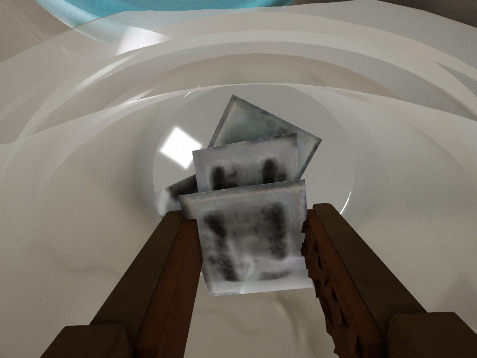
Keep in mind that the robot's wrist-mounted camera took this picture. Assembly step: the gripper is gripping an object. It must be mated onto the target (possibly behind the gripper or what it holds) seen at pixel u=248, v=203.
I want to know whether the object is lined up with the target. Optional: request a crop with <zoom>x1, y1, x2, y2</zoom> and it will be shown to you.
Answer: <zoom>170, 140, 340, 310</zoom>
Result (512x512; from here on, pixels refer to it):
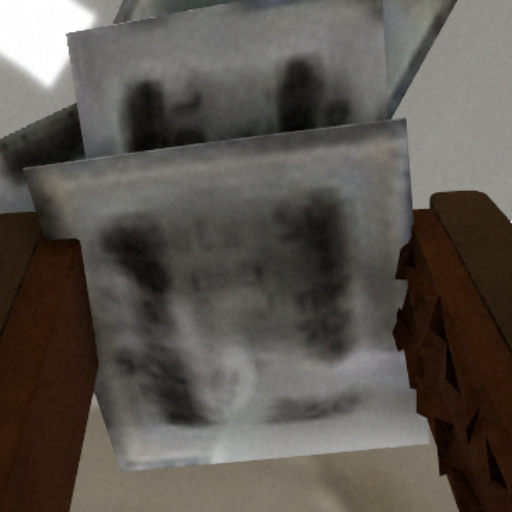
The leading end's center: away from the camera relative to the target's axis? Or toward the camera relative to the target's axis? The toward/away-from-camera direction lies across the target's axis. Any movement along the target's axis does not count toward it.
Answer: away
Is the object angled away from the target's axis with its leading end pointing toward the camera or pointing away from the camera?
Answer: toward
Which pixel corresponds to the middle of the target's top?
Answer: (236, 192)
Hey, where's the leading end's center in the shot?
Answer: (243, 302)
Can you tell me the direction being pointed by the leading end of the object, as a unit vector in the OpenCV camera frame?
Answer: [0.01, -0.44, 0.90]
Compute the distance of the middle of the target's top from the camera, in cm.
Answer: 7.2 cm
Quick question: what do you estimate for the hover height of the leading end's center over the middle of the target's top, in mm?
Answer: 6.7
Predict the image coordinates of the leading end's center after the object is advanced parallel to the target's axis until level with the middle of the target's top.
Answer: (242, 261)
